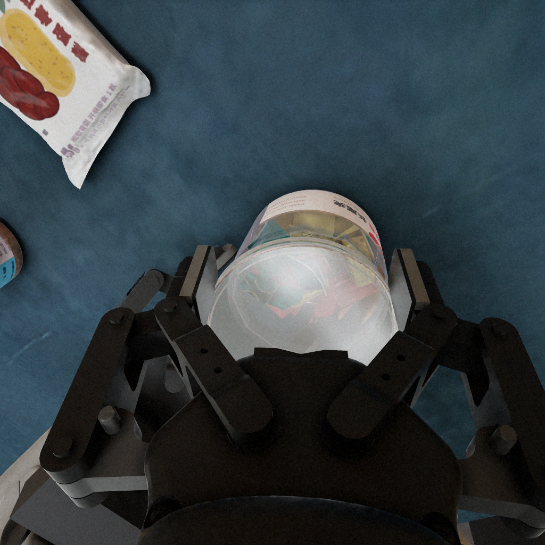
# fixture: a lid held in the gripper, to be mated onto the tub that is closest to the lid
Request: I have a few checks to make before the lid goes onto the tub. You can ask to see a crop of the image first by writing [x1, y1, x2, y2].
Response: [170, 190, 450, 470]
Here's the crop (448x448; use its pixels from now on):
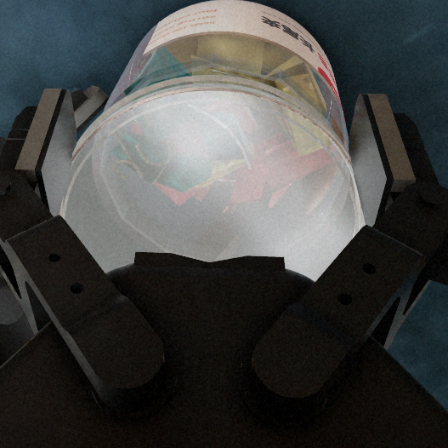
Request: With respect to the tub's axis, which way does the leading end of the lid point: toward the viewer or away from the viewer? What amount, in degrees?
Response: 10° away
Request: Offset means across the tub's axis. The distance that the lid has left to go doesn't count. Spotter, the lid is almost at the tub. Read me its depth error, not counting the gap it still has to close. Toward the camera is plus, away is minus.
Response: +4 mm
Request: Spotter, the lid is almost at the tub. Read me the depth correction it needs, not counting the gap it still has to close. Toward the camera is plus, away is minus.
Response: -4 mm
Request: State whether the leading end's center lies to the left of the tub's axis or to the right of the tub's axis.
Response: left
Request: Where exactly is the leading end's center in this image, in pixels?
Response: (207, 219)
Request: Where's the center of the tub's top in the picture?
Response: (217, 174)
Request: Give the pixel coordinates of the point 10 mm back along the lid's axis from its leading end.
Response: (208, 235)
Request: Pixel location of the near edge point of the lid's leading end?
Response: (224, 74)
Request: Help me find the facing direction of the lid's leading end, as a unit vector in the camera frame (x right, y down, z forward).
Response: [0.05, -0.38, 0.92]
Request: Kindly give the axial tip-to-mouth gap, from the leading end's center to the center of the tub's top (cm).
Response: 3.1
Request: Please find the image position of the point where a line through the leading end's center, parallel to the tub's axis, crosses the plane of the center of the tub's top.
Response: (215, 165)
